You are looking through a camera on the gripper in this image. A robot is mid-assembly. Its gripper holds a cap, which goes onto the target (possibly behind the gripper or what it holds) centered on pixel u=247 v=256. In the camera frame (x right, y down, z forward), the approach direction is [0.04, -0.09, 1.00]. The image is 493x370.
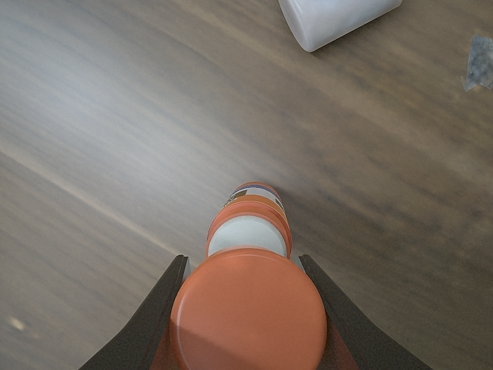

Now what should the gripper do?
Swing the cap's tail end 4 degrees left and 11 degrees down in the image, pivoting on its leading end. Shift the cap 4 mm up in the image. Then slide it straight on.
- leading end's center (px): [244, 307]
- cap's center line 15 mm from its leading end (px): [247, 319]
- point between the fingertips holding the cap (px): [238, 264]
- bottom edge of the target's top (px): [247, 295]
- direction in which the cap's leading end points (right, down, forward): [-0.03, 0.11, 0.99]
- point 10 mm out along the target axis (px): [245, 265]
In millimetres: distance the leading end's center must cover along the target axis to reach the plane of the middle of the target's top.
Unclear when looking along the axis: about 27 to 41 mm. A side view would help.
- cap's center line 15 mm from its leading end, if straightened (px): [241, 335]
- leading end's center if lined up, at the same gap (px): [241, 289]
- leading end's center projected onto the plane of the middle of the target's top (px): [249, 269]
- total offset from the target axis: 4 mm
